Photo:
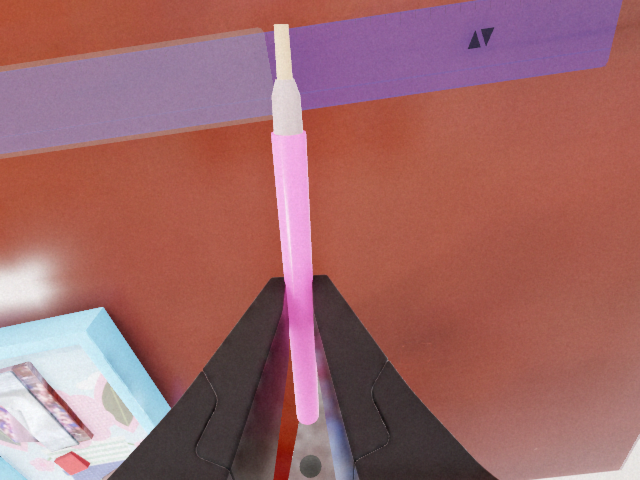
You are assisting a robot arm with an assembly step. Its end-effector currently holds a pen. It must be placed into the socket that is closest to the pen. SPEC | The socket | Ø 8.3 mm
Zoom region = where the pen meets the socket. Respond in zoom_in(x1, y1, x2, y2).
zoom_in(230, 270, 440, 480)
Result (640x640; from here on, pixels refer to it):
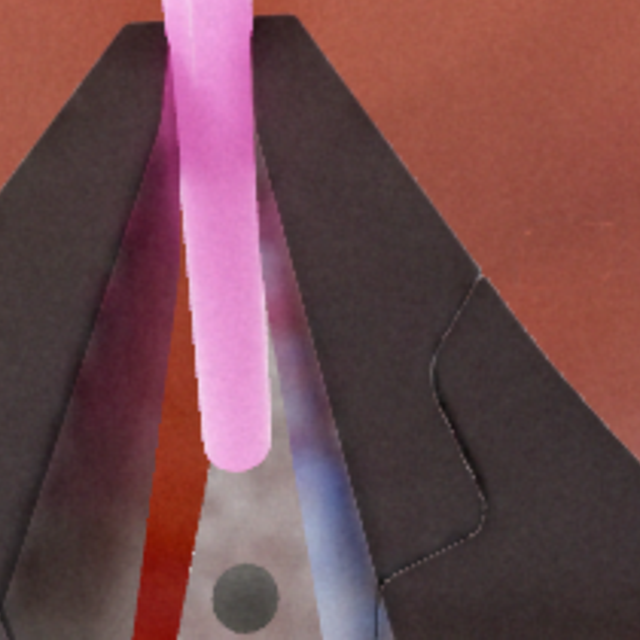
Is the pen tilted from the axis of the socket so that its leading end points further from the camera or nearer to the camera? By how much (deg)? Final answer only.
1.0 deg nearer
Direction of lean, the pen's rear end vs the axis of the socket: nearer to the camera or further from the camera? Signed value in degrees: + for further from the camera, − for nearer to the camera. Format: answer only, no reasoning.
1.0
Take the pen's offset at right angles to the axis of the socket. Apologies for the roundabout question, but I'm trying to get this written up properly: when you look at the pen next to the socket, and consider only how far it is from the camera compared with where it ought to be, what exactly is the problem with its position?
It's too close to the camera
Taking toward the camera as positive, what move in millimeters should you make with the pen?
-3 mm
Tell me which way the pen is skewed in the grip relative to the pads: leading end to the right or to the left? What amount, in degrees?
0.1 deg left
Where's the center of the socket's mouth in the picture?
(245, 597)
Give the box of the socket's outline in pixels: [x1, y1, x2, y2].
[211, 563, 279, 633]
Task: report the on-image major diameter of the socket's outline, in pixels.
71
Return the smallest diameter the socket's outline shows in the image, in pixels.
67
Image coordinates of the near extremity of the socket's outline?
(247, 633)
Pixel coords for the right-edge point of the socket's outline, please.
(279, 594)
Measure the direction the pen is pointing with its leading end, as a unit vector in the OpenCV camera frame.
[0.03, 0.88, 0.47]
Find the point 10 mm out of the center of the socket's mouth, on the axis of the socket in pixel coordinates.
(243, 550)
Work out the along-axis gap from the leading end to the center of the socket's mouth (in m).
0.034
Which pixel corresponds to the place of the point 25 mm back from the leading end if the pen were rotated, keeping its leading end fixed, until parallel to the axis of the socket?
(229, 272)
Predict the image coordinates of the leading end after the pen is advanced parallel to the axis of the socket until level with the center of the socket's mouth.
(245, 620)
